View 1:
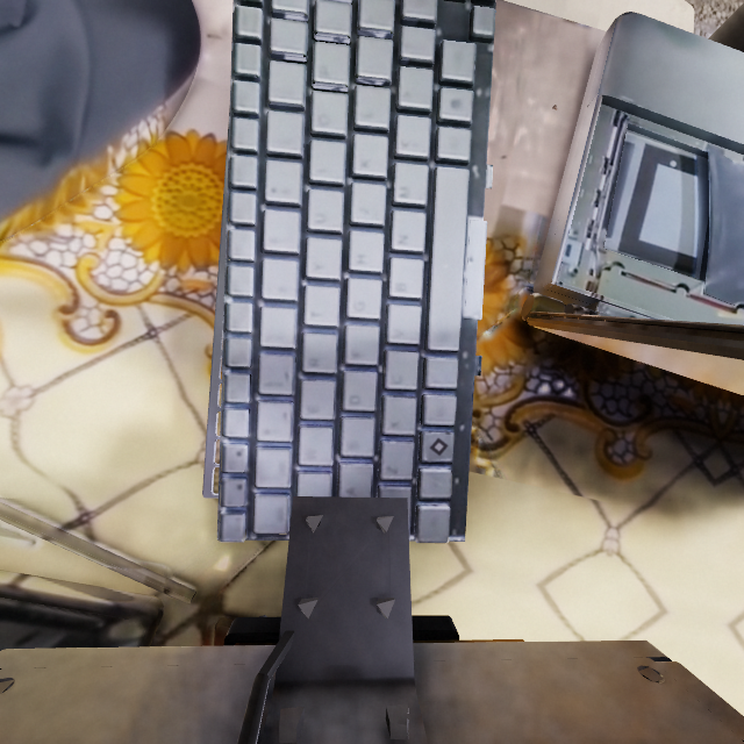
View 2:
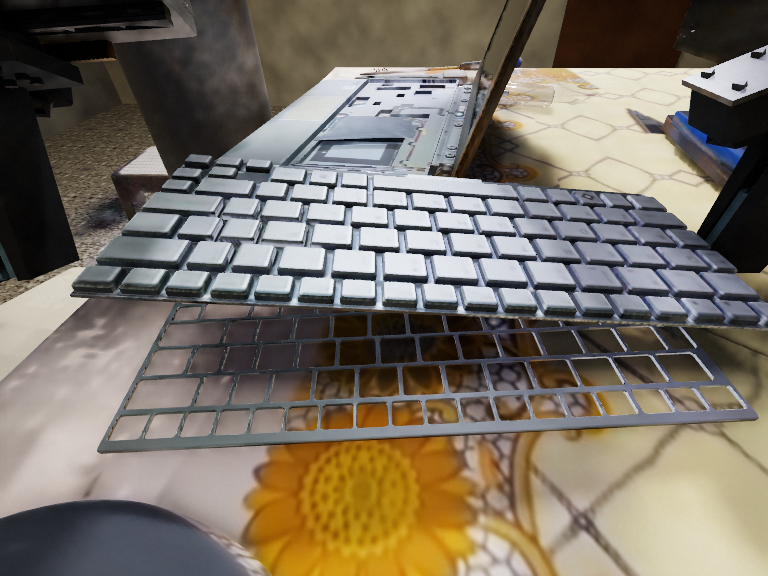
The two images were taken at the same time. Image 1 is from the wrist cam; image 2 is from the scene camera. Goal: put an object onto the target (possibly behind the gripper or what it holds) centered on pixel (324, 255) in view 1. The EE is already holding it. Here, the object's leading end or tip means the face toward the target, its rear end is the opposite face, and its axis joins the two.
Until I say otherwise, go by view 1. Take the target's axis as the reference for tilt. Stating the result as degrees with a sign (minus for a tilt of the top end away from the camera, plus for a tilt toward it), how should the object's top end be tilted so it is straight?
-7°

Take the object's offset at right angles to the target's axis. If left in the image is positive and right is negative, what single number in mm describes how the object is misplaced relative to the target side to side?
-17.7 mm

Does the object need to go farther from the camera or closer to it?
Farther from the camera, by 13.5 mm.

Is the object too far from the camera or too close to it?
Too close to the camera, by 13.5 mm.

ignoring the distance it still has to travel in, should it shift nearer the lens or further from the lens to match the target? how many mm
further from the lens, 13.5 mm
